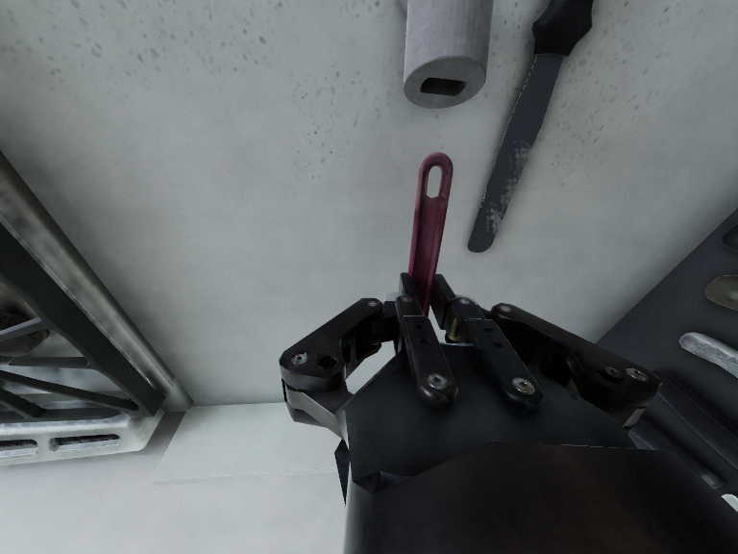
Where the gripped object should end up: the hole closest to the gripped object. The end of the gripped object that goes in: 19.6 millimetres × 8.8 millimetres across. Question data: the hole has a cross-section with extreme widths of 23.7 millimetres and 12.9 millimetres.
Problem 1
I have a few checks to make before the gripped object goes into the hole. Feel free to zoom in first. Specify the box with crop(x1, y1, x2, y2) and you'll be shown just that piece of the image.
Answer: crop(330, 40, 550, 260)
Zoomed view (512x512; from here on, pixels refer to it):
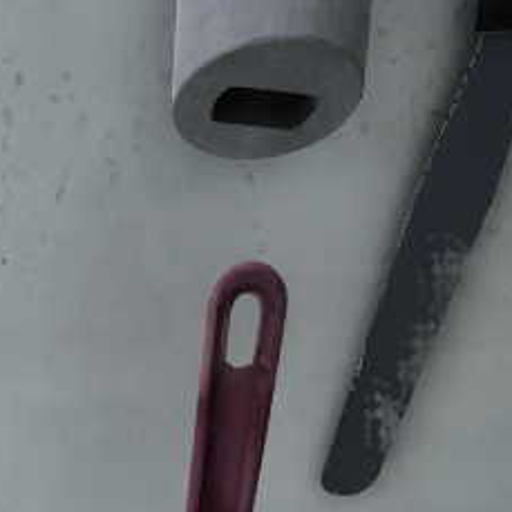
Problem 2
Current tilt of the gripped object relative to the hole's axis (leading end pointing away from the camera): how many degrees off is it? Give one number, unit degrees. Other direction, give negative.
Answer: -14.4
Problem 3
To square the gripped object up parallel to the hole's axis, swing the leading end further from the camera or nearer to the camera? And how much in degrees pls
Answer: further, 14.4°
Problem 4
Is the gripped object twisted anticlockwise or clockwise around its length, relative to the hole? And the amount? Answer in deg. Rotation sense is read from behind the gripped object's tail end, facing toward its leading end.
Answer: anticlockwise, 13.5°
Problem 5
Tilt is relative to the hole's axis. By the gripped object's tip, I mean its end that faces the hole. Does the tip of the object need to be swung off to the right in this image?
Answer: No.
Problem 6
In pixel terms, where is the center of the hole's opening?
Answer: (263, 109)
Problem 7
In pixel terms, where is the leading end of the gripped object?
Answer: (252, 260)
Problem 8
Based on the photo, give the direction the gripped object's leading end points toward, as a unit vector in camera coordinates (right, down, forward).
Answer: [0.03, -0.92, -0.38]
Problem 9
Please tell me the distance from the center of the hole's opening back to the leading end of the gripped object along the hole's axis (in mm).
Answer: 33.3 mm
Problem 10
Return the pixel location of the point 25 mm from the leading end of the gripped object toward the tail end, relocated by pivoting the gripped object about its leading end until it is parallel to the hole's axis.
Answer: (244, 368)
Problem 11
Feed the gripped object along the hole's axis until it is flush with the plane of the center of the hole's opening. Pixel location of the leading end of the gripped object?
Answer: (263, 108)
